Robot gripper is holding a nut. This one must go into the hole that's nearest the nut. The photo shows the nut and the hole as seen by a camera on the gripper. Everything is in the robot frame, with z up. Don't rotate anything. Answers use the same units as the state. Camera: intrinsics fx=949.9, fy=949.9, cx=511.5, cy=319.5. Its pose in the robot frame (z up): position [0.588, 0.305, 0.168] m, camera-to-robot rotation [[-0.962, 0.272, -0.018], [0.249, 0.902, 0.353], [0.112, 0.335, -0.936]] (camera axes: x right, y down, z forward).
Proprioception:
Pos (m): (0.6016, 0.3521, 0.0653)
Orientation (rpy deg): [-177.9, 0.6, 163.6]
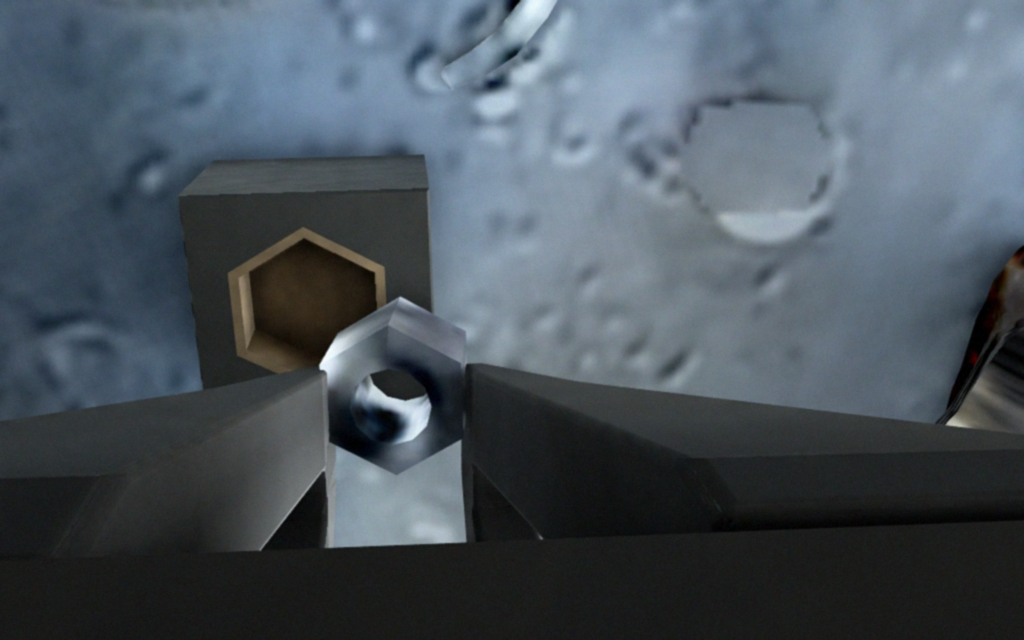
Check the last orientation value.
[-177.9, 0.6, 163.6]
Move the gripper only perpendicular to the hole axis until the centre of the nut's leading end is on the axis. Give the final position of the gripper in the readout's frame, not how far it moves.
(0.6112, 0.3450, 0.0653)
